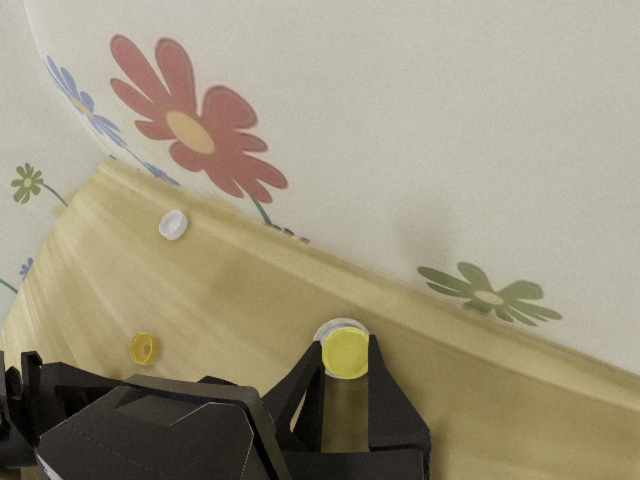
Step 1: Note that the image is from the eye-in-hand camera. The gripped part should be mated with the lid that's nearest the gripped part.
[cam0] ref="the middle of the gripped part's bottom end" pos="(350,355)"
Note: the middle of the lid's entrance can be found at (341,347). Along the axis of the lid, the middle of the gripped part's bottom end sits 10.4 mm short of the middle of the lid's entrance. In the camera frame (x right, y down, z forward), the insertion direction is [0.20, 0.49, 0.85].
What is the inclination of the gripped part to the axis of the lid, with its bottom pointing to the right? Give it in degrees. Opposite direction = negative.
5
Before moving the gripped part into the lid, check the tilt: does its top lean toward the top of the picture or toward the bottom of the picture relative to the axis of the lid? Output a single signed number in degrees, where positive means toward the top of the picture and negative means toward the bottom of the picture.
5
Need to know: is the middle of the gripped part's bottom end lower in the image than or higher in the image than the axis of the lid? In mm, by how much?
6 mm lower
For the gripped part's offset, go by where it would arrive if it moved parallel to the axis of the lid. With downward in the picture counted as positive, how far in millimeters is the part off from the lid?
+6 mm
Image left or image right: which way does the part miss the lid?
Image right
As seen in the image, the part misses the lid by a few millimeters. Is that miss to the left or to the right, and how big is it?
To the right, 6 mm
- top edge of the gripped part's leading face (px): (350,331)
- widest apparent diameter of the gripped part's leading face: 50 px
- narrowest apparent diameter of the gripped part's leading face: 47 px
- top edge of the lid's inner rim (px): (341,319)
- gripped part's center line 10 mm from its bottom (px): (346,351)
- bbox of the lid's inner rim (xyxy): [312, 319, 371, 376]
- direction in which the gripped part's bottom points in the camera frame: [0.29, 0.55, 0.78]
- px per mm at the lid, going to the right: 1.6
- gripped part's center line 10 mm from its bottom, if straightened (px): (348,353)
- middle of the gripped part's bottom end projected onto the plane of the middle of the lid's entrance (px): (351,357)
